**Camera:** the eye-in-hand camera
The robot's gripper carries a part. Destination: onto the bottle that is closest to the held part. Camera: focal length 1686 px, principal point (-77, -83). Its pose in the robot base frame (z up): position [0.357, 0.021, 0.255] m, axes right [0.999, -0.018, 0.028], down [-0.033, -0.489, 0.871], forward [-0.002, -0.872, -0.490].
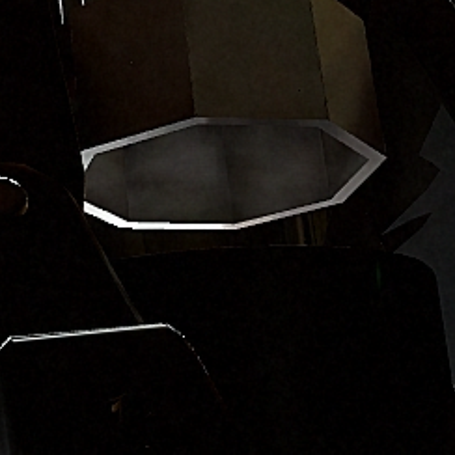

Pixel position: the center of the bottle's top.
(218, 177)
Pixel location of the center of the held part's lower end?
(233, 279)
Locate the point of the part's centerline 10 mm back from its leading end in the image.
(243, 394)
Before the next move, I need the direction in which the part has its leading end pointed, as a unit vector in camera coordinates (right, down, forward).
[-0.02, -0.93, 0.37]
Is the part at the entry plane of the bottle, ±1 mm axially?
no
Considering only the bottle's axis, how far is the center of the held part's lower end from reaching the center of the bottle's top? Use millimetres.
9 mm
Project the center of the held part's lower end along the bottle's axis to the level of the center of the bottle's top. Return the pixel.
(221, 179)
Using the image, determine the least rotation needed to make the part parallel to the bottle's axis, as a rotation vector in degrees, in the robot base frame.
[-8, 0, 0]
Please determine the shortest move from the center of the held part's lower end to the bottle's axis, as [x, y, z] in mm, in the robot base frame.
[-0.4, 0.7, 0.0]
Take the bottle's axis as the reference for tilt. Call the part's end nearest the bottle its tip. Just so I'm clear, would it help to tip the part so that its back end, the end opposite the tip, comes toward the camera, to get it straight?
Yes
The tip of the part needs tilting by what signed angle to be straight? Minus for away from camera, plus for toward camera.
-7°
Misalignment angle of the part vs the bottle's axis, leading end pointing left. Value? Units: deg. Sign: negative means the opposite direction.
-2
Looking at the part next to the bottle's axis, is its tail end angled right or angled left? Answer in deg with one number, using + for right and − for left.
-2
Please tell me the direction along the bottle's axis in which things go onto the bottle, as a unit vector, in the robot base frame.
[0.00, 0.00, -1.00]
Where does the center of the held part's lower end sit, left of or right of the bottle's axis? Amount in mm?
0 mm
